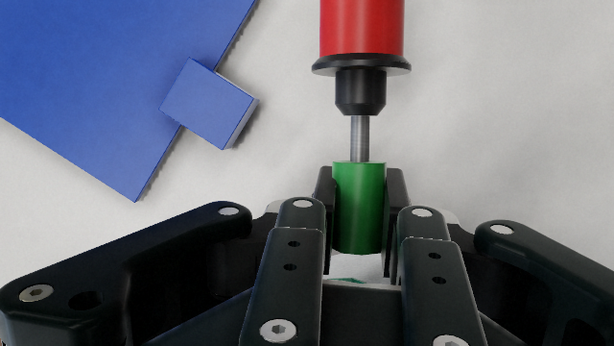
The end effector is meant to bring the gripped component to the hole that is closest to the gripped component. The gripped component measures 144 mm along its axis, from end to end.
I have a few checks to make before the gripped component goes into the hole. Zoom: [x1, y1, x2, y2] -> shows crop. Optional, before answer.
[260, 60, 530, 330]
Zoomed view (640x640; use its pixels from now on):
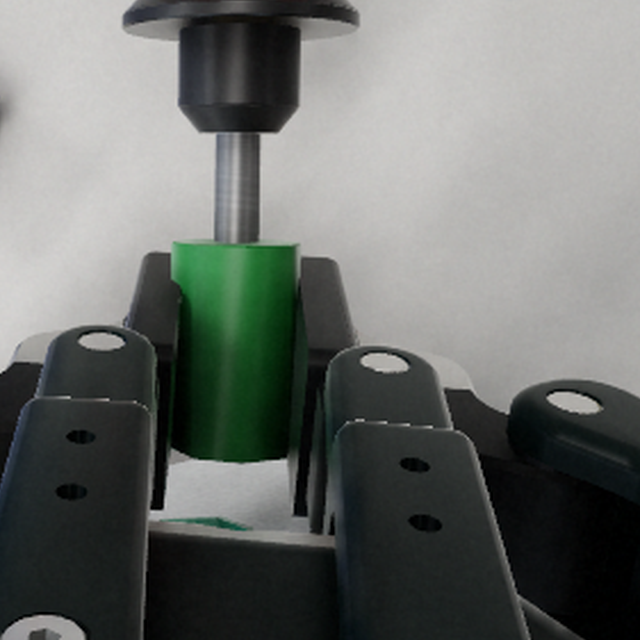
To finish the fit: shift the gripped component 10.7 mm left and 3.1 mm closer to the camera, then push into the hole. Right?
Not yet. Swing the gripped component's rear end 9° left, pivoting on its leading end. Then make that move, and slide it straight in.
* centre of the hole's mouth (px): (167, 542)
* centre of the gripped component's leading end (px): (233, 448)
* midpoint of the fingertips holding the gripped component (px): (235, 316)
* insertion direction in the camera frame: [0.16, 0.99, 0.06]
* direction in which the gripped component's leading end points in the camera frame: [-0.01, 1.00, 0.08]
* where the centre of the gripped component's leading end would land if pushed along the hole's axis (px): (245, 524)
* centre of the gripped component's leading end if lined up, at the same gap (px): (155, 465)
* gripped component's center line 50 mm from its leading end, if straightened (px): (176, 80)
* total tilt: 9°
